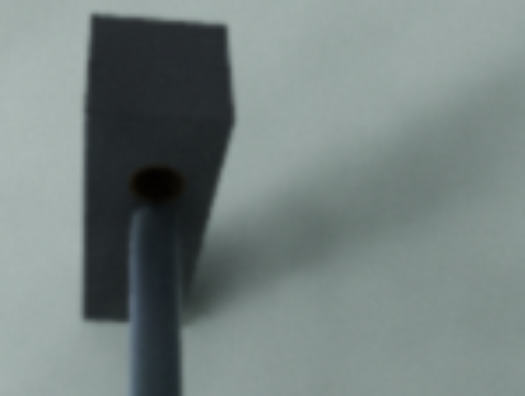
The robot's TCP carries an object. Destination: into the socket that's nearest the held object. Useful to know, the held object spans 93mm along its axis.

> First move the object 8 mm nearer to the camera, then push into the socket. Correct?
Not yet. Tilt the object's back end 3 deg further from the camera, pivoting on its leading end. Then make that move, and slide it straight in.
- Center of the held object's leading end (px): [155, 217]
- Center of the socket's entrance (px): [156, 184]
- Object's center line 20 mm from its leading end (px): [154, 295]
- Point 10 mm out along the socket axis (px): [157, 224]
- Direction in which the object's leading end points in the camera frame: [0.00, -0.83, 0.56]
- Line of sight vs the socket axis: 49 deg
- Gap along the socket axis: 2 mm
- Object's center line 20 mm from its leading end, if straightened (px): [155, 298]
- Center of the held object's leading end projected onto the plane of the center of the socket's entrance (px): [154, 210]
